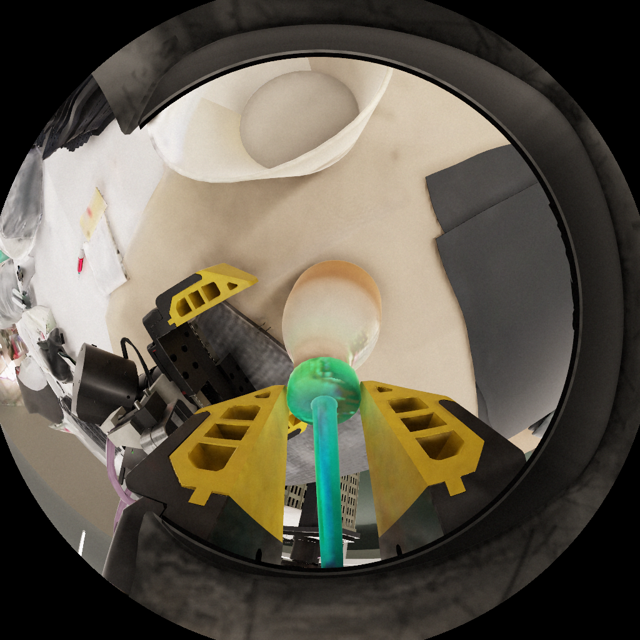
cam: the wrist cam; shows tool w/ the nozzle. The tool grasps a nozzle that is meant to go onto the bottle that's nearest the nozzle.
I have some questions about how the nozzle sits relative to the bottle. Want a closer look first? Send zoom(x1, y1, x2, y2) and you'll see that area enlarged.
zoom(110, 270, 460, 620)
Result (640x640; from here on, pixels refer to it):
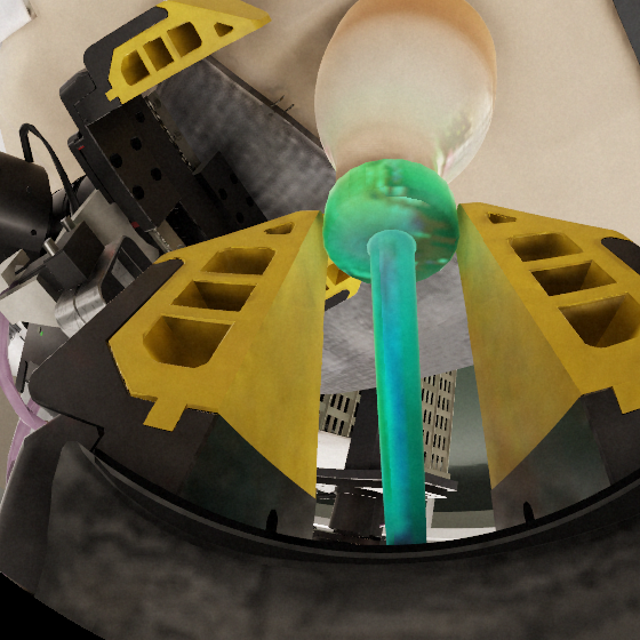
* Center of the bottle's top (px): (381, 191)
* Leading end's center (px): (390, 211)
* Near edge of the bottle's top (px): (389, 153)
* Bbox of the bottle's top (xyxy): [334, 152, 429, 224]
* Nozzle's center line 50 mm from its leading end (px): (395, 398)
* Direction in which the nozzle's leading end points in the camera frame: [0.00, -0.40, 0.92]
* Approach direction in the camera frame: [0.16, -0.46, 0.87]
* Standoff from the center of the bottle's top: 5.0 mm
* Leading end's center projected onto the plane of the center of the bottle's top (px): (393, 197)

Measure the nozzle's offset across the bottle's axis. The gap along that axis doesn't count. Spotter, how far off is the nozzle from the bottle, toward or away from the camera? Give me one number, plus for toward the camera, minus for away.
-1.3 mm

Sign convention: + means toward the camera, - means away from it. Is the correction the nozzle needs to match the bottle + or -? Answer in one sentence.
The correction is +.

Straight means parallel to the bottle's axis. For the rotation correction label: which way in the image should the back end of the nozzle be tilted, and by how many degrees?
Left, 8°

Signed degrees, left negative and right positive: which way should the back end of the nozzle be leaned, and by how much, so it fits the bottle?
-8°

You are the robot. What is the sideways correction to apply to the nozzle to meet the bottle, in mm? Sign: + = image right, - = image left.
-3.4 mm

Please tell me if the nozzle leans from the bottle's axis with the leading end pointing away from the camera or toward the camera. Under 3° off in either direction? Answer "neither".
Away
